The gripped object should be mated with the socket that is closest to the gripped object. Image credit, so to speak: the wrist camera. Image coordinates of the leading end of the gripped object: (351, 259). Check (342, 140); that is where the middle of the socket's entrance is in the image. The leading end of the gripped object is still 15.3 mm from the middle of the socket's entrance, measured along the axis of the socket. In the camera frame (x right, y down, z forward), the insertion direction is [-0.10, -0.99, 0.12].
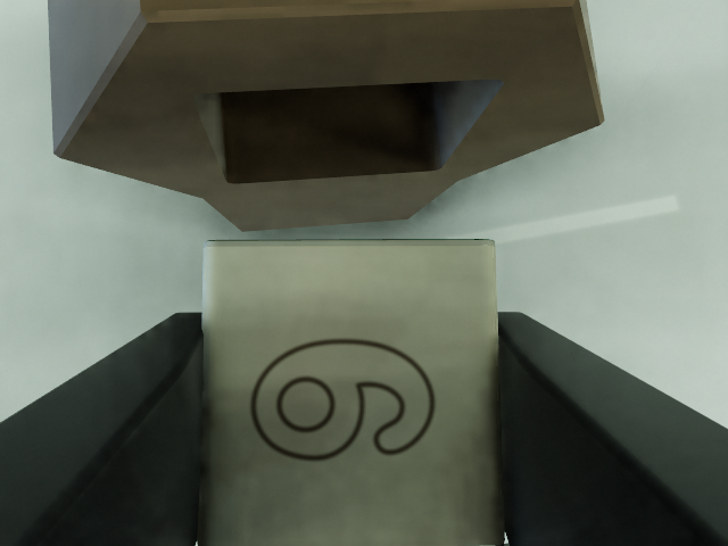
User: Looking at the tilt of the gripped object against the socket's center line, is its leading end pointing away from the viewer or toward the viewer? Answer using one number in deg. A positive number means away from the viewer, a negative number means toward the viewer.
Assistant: -0.4
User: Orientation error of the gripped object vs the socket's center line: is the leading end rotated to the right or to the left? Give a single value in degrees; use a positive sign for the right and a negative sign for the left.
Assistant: 5.3
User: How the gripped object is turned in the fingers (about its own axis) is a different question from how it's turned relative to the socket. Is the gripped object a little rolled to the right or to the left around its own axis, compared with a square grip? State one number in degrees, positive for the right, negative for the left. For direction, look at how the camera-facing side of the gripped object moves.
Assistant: -2.7
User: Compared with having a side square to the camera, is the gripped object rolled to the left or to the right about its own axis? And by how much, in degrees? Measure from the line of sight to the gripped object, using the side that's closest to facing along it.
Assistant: Left, 0.6°
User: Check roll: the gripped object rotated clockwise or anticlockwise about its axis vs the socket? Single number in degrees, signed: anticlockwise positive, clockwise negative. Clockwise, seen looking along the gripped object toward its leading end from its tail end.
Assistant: 5.2
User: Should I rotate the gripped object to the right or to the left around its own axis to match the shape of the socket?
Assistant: Right
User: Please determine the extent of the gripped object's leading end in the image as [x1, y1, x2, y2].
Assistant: [200, 238, 498, 274]
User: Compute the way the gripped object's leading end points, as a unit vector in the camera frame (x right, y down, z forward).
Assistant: [-0.01, -0.99, 0.12]
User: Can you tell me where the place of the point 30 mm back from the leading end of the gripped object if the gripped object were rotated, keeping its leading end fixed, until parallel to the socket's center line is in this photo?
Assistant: (375, 511)
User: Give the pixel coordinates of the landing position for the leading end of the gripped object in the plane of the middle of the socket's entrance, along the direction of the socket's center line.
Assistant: (339, 140)
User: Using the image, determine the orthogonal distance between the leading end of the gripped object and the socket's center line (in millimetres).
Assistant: 0 mm
